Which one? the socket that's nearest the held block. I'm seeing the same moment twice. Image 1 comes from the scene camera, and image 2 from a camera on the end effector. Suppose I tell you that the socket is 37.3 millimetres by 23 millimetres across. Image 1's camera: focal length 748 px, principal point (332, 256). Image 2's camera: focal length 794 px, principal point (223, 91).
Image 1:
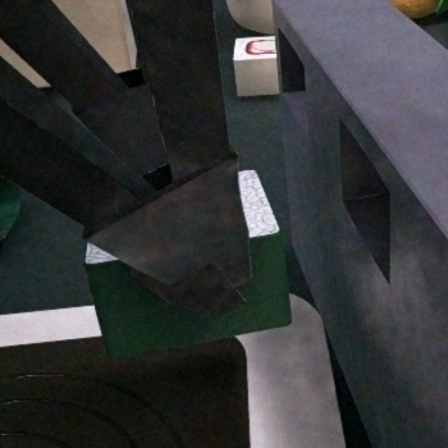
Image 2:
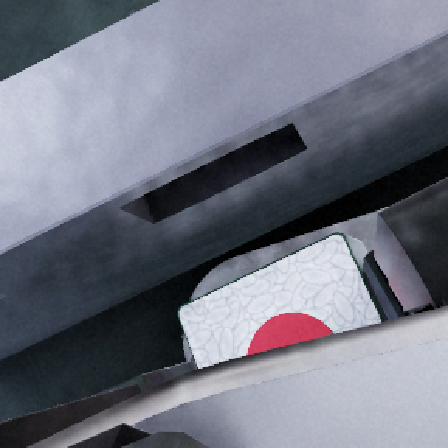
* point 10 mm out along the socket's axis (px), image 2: (237, 221)
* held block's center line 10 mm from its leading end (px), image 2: (290, 318)
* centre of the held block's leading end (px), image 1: (274, 241)
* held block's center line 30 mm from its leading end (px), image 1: (132, 265)
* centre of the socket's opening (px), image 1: (363, 197)
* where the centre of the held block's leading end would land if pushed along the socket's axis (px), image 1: (365, 226)
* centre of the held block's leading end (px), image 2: (270, 271)
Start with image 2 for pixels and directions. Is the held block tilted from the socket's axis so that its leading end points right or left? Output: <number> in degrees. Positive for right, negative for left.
1
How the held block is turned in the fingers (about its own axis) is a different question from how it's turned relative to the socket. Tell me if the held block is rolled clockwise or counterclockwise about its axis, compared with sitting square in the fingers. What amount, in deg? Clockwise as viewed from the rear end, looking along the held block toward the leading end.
counterclockwise, 5°
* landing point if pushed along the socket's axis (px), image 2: (231, 180)
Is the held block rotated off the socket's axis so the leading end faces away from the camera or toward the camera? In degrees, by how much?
toward, 1°
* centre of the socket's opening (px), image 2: (218, 177)
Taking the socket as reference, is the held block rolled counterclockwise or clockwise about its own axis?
counterclockwise
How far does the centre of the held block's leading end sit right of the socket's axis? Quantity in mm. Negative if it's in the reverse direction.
2.2
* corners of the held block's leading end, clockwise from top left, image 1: (256, 168), (283, 232), (294, 325), (266, 248)
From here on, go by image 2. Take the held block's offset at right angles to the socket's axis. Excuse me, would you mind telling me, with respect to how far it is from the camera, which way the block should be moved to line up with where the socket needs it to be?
Nearer the camera
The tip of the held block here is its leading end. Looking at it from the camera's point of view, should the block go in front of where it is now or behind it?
front
